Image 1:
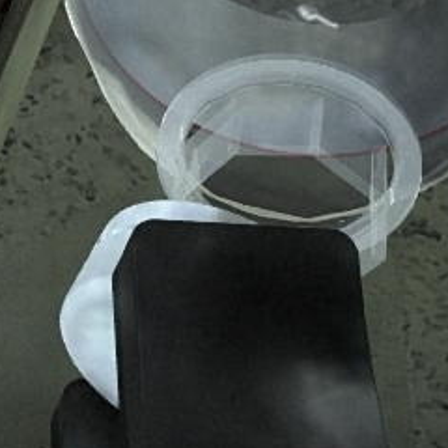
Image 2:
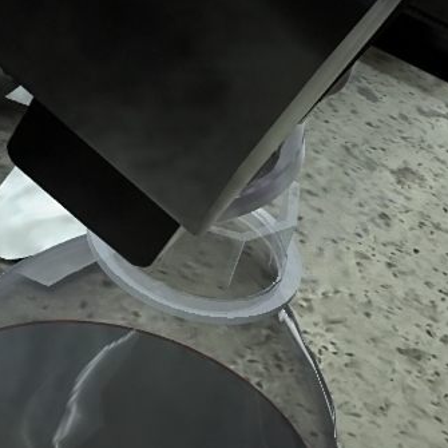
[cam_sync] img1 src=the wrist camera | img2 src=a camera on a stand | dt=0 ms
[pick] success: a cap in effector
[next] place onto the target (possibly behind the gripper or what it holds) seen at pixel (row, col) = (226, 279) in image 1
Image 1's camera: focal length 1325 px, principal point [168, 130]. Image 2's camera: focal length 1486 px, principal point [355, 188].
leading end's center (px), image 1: [228, 292]
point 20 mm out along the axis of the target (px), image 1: [261, 372]
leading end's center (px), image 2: [190, 150]
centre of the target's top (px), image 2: [218, 181]
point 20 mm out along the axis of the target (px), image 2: [264, 51]
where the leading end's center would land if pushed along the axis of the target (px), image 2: [178, 187]
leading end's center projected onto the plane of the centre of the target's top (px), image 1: [234, 253]
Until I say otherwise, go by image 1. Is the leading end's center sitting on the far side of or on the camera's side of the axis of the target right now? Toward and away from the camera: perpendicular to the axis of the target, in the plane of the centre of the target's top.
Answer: far side
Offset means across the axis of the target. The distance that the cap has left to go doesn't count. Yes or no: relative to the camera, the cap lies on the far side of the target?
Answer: Yes
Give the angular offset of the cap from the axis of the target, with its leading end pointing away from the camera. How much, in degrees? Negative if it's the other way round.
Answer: -12
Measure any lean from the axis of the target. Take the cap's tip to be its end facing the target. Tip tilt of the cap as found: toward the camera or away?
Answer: As found, the tip is tilted 12° toward the camera.
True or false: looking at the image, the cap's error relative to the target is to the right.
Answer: False
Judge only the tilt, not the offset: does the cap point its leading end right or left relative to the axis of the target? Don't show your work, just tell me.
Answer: right
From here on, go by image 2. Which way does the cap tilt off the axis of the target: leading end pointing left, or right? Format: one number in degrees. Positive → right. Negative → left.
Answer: 16
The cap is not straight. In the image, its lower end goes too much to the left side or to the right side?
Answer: right
